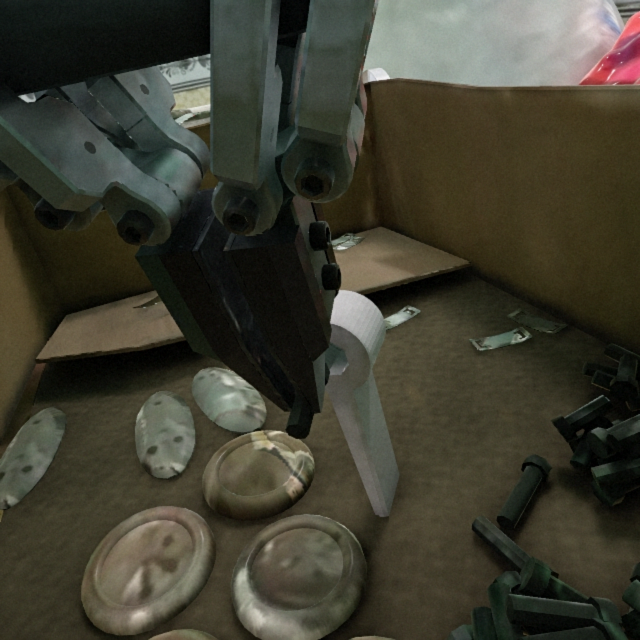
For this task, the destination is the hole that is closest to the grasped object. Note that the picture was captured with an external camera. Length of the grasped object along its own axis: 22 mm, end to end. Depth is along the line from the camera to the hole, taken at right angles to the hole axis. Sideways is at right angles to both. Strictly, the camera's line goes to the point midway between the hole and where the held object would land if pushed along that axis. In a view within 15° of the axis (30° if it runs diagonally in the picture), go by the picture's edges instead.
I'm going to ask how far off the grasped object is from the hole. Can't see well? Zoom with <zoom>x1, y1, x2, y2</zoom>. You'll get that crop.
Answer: <zoom>240, 290, 410, 460</zoom>
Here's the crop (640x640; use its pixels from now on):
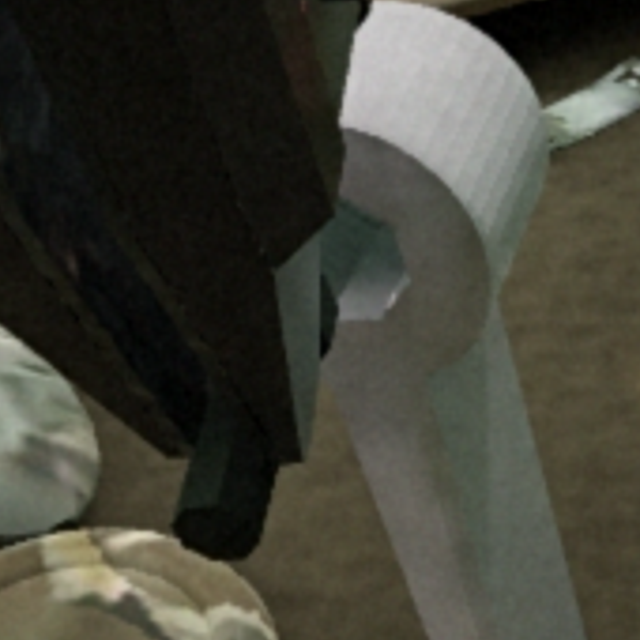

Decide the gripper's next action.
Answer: Tilt the grasped object's rear end 10.9 deg left and 5.2 deg toward the camera, pivoting on its leading end. Shift the grasped object 2.2 mm right. Then push it straight in.

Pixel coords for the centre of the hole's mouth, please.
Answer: (333, 260)

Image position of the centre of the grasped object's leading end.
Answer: (278, 298)

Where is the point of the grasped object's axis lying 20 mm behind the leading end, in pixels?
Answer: (219, 515)

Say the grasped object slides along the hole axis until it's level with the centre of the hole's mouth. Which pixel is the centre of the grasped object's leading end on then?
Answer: (308, 245)
